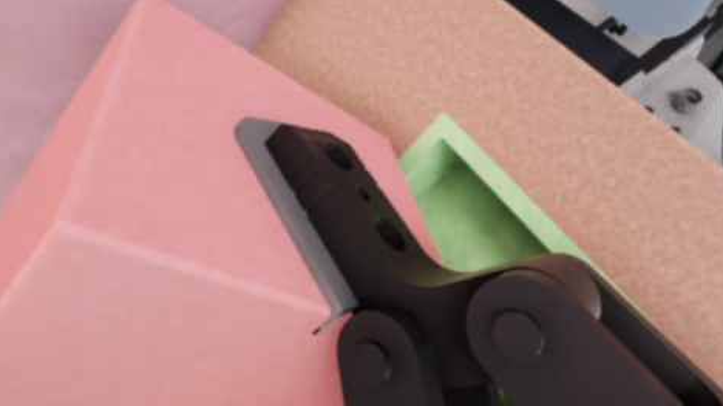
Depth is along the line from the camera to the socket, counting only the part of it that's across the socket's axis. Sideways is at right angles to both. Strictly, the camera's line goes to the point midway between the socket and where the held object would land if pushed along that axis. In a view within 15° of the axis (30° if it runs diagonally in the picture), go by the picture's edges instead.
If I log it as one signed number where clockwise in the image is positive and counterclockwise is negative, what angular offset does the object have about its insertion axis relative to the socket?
4°
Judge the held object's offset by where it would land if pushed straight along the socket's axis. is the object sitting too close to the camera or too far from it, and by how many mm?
too far from the camera, 17.4 mm
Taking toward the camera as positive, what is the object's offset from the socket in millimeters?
-17.4 mm
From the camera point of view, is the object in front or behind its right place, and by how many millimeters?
Behind, 17.4 mm
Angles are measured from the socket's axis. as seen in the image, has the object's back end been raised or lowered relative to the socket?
it's been raised.
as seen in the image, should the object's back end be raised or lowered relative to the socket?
it should be lowered.
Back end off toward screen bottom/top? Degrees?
Toward screen top, 26°
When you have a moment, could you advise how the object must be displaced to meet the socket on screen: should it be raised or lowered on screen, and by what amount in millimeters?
Lowered, 12.7 mm
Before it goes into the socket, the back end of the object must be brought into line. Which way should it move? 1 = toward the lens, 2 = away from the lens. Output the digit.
1
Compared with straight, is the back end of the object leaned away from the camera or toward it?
Away from the camera
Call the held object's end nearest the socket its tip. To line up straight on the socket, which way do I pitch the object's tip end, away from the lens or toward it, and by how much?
Away from the lens, 7°
